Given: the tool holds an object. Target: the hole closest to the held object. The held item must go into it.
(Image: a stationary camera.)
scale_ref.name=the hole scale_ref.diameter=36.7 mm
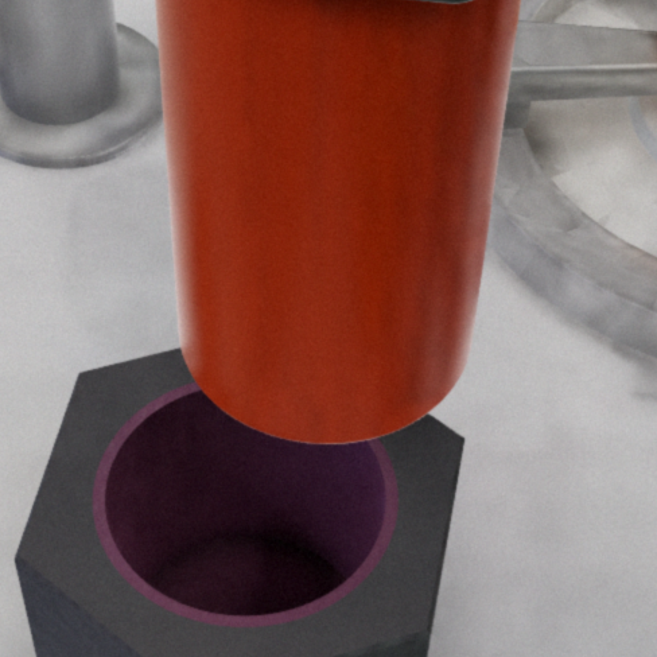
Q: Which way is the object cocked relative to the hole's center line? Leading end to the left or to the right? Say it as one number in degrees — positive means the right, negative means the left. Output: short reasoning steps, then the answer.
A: Leading end at (325, 329)
30 mm back along its center line: (332, 143)
If it were straight, that would be at (334, 142)
The difference has a component of 2.7 px to the left
At about 9.64 px/mm, that's 2.7 / 9.64 = 0.3 mm
Its tail end leans asin(0.3 / 30) = 1° that way, so its leading end points to the right
Answer: +1
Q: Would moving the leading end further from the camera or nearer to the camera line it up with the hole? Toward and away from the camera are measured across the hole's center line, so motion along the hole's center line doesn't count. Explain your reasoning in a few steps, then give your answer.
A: Leading end at (325, 329), hole at (245, 494)
Gap along the axis ≈ 28.3 mm
Pushed straight in, it lands at (318, 467)
Its miss has a component of 28.4 px further from the camera
Scale that way ≈ 6.23 px/mm
Offset = 28.4 / 6.23 = 4.6 mm
Answer: nearer
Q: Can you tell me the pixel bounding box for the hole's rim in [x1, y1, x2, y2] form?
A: [105, 384, 384, 615]
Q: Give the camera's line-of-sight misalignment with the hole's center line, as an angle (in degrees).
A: 34
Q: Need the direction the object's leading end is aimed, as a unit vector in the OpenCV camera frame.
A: [-0.01, 0.56, 0.83]
